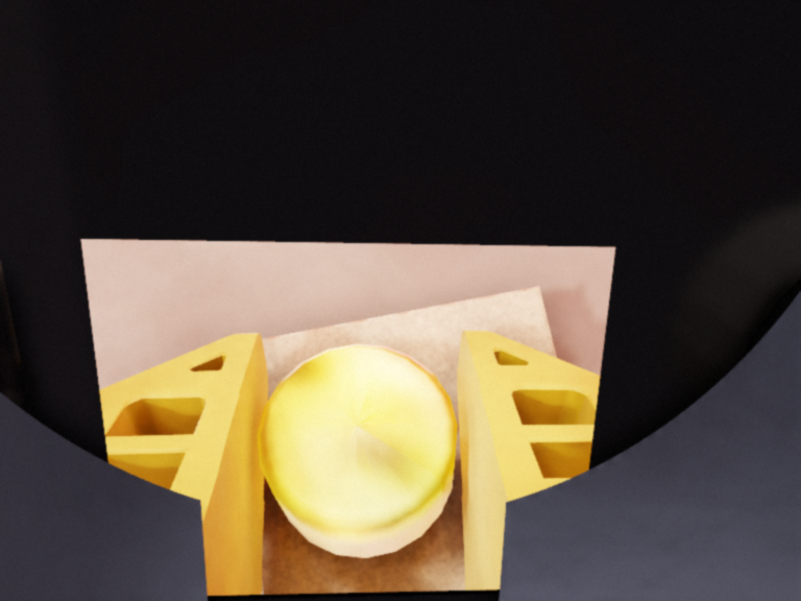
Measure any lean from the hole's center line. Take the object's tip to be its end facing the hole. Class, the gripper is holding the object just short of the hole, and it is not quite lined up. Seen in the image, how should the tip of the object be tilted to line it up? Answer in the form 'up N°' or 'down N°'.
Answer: up 21°
